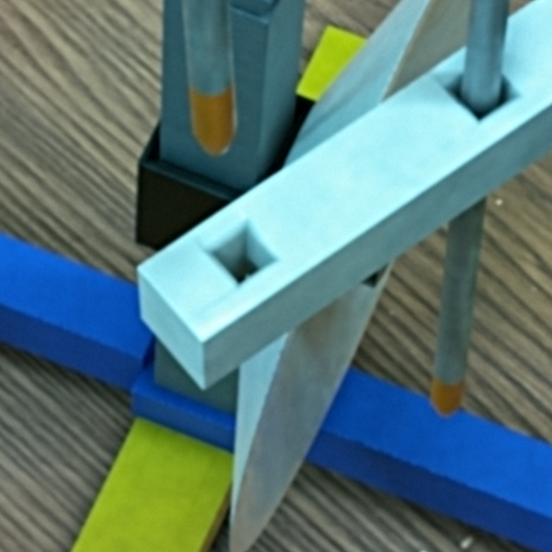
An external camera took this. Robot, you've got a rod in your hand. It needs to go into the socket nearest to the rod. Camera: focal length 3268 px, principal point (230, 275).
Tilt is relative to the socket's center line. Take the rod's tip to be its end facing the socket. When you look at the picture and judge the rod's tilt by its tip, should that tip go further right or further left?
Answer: The tip should go further left.

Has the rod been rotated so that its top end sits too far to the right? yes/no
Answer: no

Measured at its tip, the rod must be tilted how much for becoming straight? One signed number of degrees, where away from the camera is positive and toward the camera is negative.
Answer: +7.1°

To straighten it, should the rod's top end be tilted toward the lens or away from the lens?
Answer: Toward the lens, 7.1 degrees.

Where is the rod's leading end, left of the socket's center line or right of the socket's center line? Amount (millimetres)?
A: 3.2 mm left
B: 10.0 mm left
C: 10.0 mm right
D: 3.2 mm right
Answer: A

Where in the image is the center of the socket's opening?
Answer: (242, 253)

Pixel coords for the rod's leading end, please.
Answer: (216, 148)

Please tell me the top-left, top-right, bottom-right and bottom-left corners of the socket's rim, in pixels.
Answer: (208, 250), (247, 223), (277, 257), (238, 284)

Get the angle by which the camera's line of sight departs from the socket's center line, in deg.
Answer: 27.3°

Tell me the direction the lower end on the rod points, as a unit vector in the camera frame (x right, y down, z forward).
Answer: [0.04, 0.56, 0.83]

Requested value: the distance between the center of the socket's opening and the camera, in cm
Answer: 42.1 cm

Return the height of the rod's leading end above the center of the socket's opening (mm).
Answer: 28.0 mm

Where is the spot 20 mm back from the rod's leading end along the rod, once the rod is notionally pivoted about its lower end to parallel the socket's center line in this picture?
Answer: (215, 64)

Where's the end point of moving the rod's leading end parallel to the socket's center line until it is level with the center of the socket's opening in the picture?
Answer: (217, 254)

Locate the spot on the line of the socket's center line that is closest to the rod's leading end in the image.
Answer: (242, 147)
